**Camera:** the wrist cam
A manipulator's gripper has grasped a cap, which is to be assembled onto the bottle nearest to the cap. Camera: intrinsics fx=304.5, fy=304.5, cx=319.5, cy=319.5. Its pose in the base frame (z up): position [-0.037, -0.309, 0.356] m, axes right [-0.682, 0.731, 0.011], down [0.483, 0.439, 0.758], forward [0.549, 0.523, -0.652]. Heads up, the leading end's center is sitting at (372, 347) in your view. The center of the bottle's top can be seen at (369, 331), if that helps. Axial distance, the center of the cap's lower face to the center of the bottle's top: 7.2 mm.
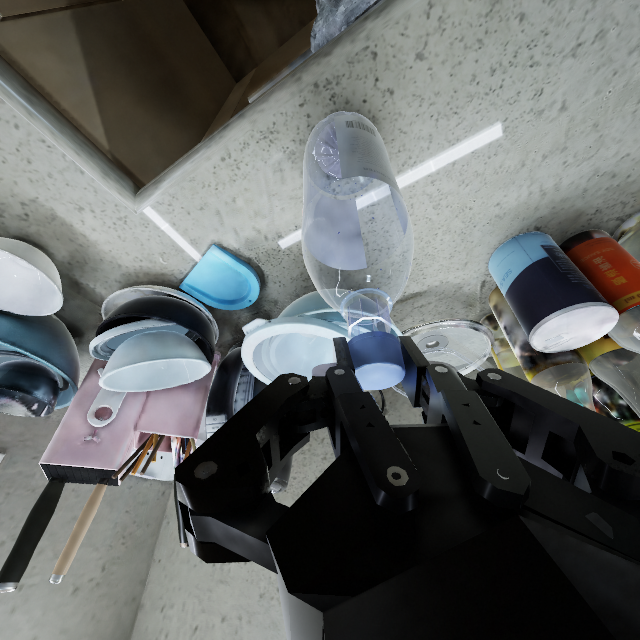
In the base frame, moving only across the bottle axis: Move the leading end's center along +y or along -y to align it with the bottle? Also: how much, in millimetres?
-y, 4.6 mm
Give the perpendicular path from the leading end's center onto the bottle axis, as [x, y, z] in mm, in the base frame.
[-3.2, -4.6, 0.0]
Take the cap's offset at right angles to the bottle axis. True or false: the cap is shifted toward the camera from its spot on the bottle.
False
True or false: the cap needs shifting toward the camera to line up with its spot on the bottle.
True
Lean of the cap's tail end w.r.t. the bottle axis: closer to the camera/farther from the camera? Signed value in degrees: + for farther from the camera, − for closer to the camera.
1
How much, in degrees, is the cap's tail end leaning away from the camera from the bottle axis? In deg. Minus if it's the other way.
1
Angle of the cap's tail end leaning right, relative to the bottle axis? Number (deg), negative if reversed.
0
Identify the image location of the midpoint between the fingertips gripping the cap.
(370, 352)
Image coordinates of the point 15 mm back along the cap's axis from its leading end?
(375, 371)
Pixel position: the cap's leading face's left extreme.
(344, 351)
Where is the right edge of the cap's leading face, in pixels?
(400, 343)
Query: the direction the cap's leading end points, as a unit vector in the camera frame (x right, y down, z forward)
[-0.02, -0.77, 0.64]
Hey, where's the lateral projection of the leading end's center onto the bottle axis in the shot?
(371, 341)
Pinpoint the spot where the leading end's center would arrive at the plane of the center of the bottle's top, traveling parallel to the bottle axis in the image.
(370, 337)
